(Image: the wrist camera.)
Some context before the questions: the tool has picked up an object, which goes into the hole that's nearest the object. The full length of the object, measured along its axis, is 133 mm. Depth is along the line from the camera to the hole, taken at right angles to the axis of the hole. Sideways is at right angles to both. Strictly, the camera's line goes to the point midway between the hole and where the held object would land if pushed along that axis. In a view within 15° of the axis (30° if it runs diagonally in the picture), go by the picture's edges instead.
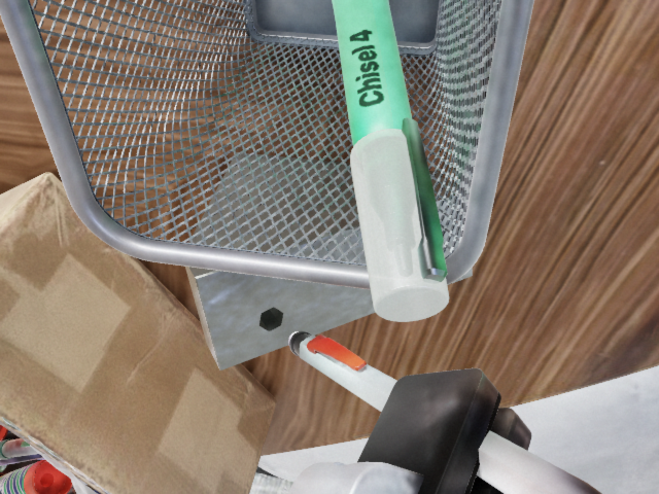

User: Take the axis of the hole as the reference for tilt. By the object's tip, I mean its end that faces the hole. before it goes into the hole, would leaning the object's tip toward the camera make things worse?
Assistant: no
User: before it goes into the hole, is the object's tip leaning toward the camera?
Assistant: no
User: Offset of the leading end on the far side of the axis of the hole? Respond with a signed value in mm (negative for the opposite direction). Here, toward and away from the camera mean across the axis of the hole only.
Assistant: -5.0
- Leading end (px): (297, 340)
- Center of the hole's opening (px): (271, 319)
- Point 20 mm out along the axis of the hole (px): (291, 346)
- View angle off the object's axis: 24.4°
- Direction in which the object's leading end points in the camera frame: [-0.40, -0.07, 0.91]
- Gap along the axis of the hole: 26.2 mm
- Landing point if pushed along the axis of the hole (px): (270, 305)
